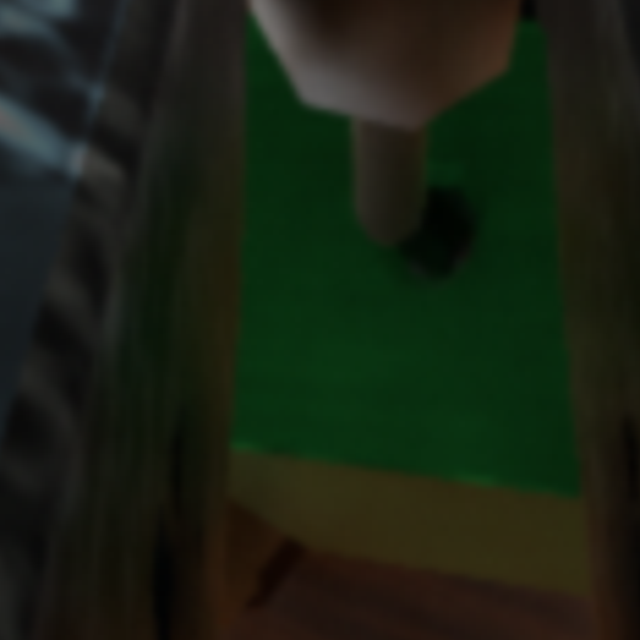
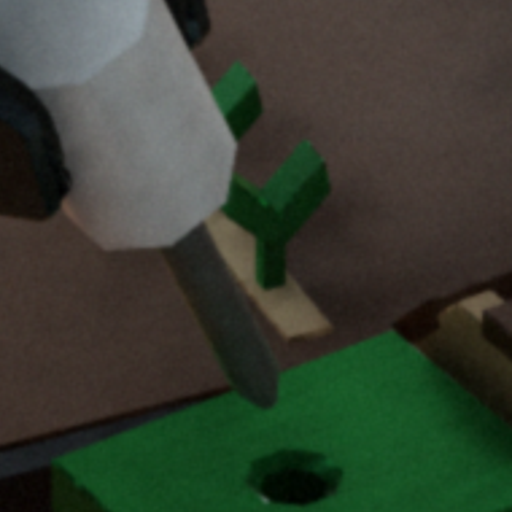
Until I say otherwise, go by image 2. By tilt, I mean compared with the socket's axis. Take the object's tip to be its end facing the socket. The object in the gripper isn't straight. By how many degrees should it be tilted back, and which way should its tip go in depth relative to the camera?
18.6°, tip toward the camera

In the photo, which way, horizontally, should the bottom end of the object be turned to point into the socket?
Left

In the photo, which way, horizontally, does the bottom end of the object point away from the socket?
Right

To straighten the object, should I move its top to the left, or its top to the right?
Top to the right

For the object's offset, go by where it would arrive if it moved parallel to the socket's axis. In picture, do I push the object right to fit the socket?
Yes

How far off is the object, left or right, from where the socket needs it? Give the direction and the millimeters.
2 mm left

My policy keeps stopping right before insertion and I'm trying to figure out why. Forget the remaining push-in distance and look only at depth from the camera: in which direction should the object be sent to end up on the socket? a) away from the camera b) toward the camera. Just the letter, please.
b
